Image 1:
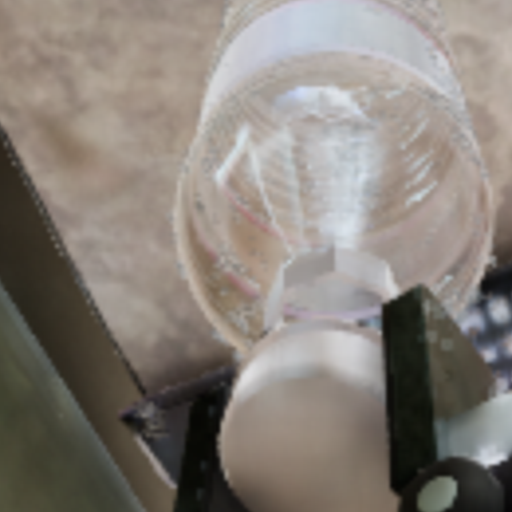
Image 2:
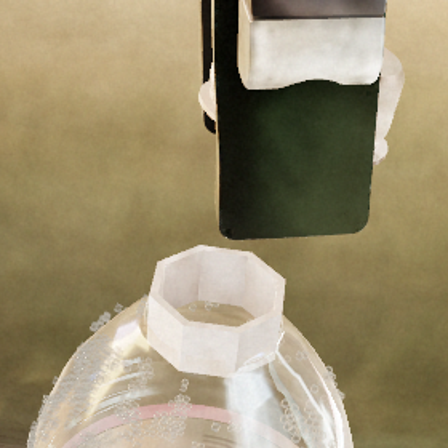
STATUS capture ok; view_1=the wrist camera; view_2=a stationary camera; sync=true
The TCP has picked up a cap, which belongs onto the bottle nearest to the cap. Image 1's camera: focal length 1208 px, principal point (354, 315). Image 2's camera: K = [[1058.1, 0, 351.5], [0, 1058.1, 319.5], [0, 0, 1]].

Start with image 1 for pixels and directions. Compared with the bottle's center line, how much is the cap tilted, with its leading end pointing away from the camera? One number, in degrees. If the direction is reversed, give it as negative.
5

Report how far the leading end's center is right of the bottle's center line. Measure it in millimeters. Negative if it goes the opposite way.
-0.6

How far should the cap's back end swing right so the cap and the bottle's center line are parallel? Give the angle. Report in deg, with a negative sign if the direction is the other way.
13

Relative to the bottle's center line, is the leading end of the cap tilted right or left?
right

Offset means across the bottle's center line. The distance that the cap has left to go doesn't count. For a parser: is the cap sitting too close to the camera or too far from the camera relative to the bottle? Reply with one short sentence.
It is too close to the camera.

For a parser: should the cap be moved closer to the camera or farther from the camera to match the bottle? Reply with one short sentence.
It should be moved farther from the camera.

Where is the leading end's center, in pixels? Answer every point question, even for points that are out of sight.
(334, 410)

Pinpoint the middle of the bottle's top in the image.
(335, 334)

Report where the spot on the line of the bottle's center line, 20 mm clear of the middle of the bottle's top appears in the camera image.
(338, 399)

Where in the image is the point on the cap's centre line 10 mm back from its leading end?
(319, 447)

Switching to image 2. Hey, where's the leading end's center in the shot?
(293, 124)

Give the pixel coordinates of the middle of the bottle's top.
(219, 287)

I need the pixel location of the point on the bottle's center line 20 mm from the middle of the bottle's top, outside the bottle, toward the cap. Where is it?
(229, 193)

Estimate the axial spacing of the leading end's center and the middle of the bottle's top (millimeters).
36.0

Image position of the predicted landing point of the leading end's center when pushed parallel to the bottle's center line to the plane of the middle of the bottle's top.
(266, 303)

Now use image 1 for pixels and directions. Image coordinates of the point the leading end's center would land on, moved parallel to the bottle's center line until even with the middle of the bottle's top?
(331, 288)

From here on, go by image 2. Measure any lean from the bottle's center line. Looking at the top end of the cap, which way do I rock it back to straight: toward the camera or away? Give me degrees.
Toward the camera, 10°

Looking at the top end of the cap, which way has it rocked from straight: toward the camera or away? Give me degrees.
Away from the camera, 10°
